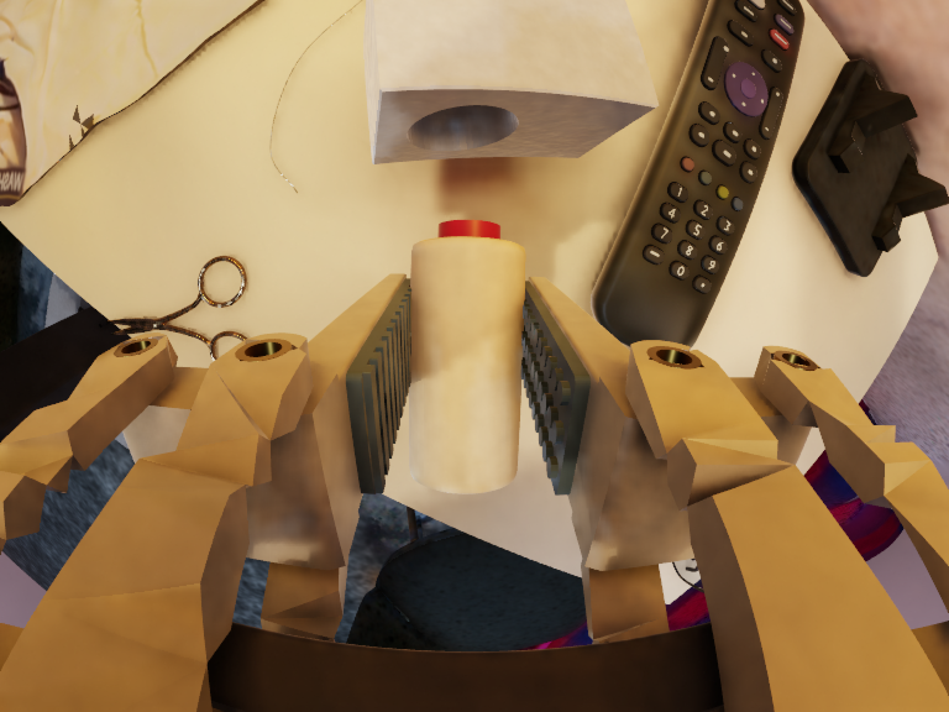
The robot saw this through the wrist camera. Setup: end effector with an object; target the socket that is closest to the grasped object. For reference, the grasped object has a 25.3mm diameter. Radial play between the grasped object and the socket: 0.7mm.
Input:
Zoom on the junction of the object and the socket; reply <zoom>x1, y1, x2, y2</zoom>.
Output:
<zoom>190, 10, 750, 570</zoom>
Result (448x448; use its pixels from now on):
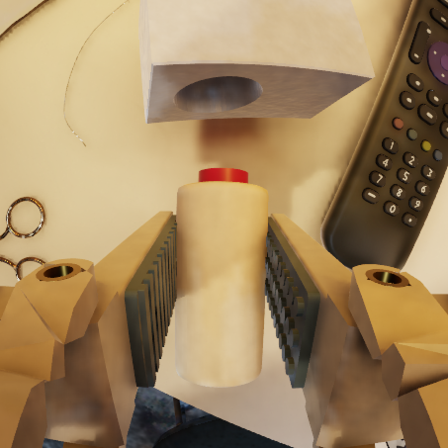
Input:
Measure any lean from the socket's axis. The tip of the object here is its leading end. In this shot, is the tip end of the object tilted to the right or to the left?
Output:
It's tilted to the right.
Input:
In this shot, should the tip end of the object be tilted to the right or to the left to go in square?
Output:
It should be tilted to the left.
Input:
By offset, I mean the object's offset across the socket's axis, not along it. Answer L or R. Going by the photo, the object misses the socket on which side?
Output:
L
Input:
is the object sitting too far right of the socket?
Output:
no
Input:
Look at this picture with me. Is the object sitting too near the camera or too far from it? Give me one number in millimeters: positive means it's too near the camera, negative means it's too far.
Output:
+2.1 mm
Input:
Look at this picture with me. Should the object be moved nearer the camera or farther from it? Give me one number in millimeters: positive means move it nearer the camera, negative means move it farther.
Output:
-2.1 mm
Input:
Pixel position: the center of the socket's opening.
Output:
[218, 96]
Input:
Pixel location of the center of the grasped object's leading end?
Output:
[223, 173]
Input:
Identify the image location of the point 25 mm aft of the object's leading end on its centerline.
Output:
[221, 262]
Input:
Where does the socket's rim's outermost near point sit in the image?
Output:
[215, 77]
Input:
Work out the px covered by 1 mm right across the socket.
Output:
3.4
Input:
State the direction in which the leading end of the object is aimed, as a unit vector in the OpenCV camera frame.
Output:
[0.03, -0.99, -0.10]
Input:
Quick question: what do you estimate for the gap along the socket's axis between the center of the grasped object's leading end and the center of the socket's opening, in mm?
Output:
24.4
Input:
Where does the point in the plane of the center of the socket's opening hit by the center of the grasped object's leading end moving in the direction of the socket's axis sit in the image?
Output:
[212, 94]
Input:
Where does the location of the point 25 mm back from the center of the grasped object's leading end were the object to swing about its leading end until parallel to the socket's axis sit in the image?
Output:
[235, 261]
